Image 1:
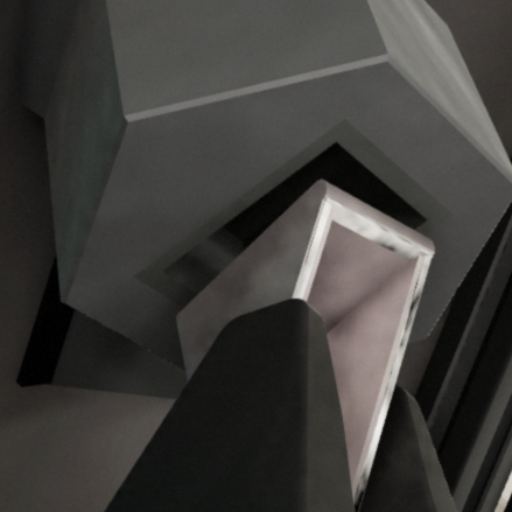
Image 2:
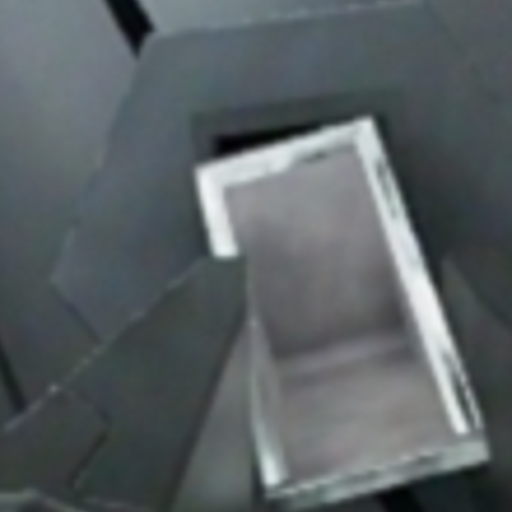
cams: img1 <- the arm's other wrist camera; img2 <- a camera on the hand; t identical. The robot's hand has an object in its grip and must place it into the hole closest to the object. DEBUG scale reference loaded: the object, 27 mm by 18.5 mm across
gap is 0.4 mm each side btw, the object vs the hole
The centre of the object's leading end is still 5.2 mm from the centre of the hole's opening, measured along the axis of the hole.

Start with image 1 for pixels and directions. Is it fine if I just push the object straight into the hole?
Not yet. Turn the object 9 deg clockwise, as seen from its rear end. Then guide it straight in.
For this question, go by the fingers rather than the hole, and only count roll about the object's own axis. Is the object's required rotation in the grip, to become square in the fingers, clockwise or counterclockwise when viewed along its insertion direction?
Clockwise
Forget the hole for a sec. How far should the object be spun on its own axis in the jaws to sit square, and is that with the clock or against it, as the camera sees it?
15 degrees with the clock
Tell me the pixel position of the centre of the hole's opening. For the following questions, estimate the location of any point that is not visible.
[297, 245]
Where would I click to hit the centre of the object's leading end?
[303, 275]
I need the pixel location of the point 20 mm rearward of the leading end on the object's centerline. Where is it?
[339, 402]
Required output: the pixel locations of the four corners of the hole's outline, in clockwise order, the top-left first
[161, 271], [336, 141], [427, 220], [263, 335]
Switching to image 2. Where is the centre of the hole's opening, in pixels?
[313, 250]
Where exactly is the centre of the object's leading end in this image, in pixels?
[316, 262]
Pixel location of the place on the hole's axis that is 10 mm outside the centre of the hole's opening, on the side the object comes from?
[318, 270]
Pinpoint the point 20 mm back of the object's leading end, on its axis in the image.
[329, 308]
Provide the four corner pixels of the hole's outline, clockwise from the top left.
[209, 137], [387, 113], [415, 361], [243, 381]
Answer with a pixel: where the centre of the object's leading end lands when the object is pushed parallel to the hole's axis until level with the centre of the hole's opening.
[313, 252]
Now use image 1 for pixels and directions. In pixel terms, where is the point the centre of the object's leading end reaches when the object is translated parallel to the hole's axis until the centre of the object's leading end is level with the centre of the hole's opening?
[295, 246]
